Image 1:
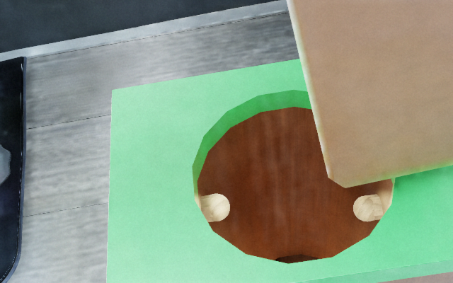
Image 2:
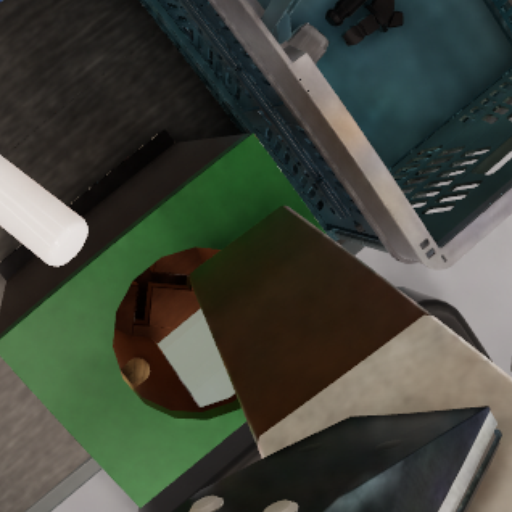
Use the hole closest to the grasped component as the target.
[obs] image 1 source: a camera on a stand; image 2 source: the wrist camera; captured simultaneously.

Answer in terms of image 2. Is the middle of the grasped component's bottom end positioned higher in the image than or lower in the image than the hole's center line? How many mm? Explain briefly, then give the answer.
Leading end at (267, 281), hole at (201, 336)
Gap along the axis ≈ 12.0 mm
Pushed straight in, it lands at (258, 277)
Its miss has a component of 56.4 px up in the image
Scale that way ≈ 2.61 px/mm
Offset = 56.4 / 2.61 = 21.6 mm
Final answer: Higher, 21.6 mm
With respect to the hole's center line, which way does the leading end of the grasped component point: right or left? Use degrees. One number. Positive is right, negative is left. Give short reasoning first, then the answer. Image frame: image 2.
Leading end at (267, 281)
50 mm back along its center line: (299, 323)
If it were straight, that would be at (314, 306)
The difference has a component of 14.1 px left
At about 3.1 px/mm, that's 14.1 / 3.1 = 4.5 mm
Its tail end leans asin(4.5 / 50) = 5° that way, so its leading end points right
Final answer: +5
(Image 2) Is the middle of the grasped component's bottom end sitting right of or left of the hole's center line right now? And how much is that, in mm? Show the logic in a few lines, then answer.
Leading end at (267, 281), hole at (201, 336)
Gap along the axis ≈ 12.0 mm
Pushed straight in, it lands at (258, 277)
Its miss has a component of 57.2 px right
Scale that way ≈ 2.58 px/mm
Offset = 57.2 / 2.58 = 22.2 mm
Final answer: Right, 22.2 mm
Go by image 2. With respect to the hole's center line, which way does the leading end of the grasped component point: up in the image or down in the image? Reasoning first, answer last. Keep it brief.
Leading end at (267, 281)
50 mm back along its center line: (299, 323)
If it were straight, that would be at (314, 306)
The difference has a component of 16.6 px down in the image
At about 3.23 px/mm, that's 16.6 / 3.23 = 5.1 mm
Its tail end leans asin(5.1 / 50) = 6° that way, so its leading end points up in the image
Final answer: Up
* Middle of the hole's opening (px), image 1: (290, 167)
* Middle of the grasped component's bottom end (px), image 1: (384, 122)
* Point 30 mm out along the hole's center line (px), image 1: (287, 112)
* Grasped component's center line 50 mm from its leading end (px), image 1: (379, 7)
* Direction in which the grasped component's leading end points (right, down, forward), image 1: [0.26, 0.52, 0.81]
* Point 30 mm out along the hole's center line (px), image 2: (219, 354)
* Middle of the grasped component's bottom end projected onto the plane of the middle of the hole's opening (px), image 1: (380, 144)
